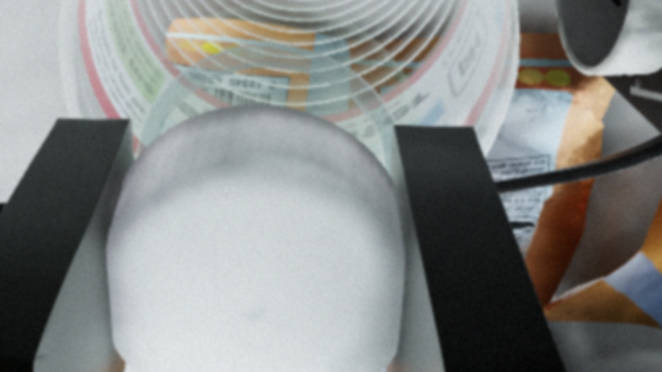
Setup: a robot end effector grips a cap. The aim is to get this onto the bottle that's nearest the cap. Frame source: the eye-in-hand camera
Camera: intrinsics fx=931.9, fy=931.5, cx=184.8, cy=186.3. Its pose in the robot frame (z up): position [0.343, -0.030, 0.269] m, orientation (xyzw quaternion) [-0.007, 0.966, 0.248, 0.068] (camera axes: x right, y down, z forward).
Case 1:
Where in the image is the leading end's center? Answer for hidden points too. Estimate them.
(256, 237)
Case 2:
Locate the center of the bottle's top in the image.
(268, 176)
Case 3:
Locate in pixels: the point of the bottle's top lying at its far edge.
(253, 286)
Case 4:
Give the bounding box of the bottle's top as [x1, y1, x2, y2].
[136, 48, 405, 287]
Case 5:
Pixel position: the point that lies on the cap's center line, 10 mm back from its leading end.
(252, 300)
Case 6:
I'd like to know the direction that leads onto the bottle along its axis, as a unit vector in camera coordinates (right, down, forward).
[0.14, -0.48, 0.87]
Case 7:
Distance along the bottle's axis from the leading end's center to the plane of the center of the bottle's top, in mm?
11.7 mm
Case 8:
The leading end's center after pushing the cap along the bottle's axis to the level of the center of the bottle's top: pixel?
(264, 178)
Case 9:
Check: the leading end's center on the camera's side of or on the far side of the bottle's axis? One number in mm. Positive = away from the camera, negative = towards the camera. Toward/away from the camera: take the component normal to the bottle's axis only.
0.4
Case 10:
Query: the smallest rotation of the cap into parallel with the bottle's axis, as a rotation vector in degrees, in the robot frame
[1, 2, 0]
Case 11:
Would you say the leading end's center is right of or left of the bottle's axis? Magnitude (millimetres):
Left, 0.4 mm
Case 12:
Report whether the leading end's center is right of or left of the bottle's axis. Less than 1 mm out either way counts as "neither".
neither
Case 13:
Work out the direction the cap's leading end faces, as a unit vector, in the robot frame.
[0.04, -0.01, -1.00]
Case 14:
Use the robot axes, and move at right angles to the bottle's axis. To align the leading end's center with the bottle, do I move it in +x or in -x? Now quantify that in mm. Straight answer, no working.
-x, 0.4 mm
